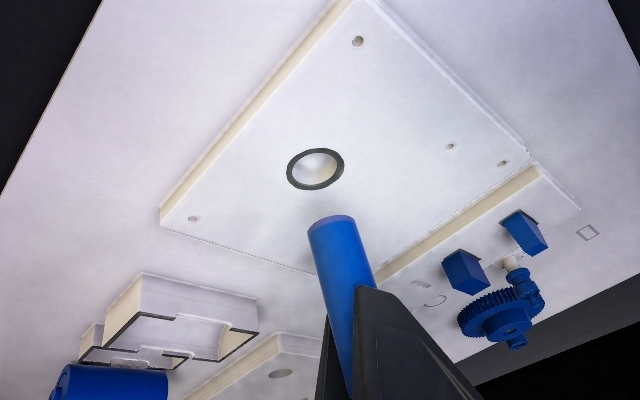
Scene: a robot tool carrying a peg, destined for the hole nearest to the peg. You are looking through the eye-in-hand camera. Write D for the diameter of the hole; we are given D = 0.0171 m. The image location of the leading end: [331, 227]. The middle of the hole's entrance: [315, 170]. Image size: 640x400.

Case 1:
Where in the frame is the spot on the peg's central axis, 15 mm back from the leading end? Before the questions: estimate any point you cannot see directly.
[343, 270]

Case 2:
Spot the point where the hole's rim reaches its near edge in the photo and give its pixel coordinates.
[310, 153]

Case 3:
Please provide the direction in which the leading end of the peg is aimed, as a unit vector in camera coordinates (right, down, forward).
[-0.24, -0.83, 0.51]

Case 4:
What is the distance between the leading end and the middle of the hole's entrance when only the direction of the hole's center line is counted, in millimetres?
30

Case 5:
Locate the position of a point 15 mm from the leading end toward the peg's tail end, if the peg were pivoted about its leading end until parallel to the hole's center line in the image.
[341, 267]

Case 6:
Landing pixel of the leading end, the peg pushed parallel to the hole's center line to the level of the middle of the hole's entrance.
[313, 163]

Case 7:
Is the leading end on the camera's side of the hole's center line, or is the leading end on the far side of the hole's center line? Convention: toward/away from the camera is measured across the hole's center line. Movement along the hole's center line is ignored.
Camera's side

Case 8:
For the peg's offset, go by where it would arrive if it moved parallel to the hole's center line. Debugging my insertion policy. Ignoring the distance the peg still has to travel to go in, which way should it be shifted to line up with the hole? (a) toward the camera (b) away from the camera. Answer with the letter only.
b

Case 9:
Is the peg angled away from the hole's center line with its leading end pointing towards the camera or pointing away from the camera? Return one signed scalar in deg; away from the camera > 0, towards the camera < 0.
-9.2

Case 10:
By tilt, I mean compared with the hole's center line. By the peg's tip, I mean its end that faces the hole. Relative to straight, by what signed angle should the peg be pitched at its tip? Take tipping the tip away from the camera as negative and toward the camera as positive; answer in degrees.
-9.2°
